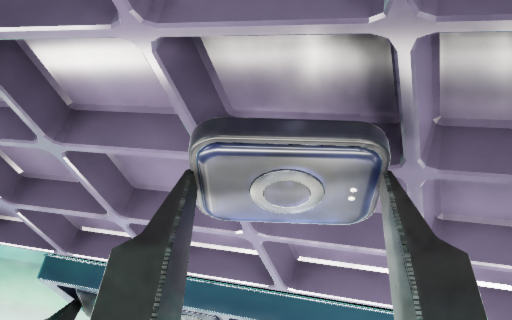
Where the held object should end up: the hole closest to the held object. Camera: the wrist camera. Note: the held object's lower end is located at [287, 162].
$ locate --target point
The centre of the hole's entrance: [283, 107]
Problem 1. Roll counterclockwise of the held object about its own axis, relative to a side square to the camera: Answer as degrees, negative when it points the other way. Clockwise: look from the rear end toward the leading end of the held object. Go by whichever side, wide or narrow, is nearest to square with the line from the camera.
-2.0
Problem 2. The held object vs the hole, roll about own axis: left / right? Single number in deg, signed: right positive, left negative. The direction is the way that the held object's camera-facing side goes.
14.7
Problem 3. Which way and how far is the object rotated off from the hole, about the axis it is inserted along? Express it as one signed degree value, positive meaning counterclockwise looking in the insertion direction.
-14.7°
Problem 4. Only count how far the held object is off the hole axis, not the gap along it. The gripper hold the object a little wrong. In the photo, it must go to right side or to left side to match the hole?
Left side
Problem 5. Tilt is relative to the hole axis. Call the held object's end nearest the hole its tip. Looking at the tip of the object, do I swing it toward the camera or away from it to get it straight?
Toward
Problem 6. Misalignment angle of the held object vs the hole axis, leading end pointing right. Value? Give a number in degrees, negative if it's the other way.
-11.9
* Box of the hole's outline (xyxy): [145, 34, 406, 170]
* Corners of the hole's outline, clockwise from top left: [145, 37], [393, 34], [406, 170], [210, 156]
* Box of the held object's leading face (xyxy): [192, 113, 386, 203]
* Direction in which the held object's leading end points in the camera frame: [0.04, -0.78, 0.62]
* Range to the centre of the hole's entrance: 16.4 cm
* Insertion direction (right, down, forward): [0.26, -0.81, 0.52]
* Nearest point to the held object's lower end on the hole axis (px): [267, 157]
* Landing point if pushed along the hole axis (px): [301, 112]
